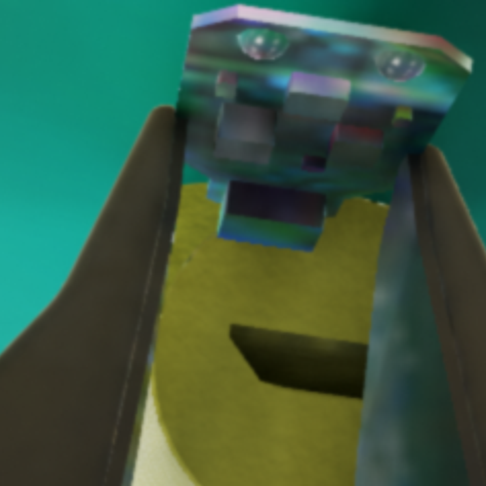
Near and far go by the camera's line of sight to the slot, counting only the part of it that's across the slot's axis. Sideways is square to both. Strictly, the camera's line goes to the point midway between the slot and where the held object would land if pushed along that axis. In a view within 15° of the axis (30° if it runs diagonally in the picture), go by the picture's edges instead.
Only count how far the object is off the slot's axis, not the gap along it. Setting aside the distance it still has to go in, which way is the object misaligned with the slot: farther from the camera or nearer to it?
Farther

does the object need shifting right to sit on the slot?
yes

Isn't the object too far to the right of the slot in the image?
No
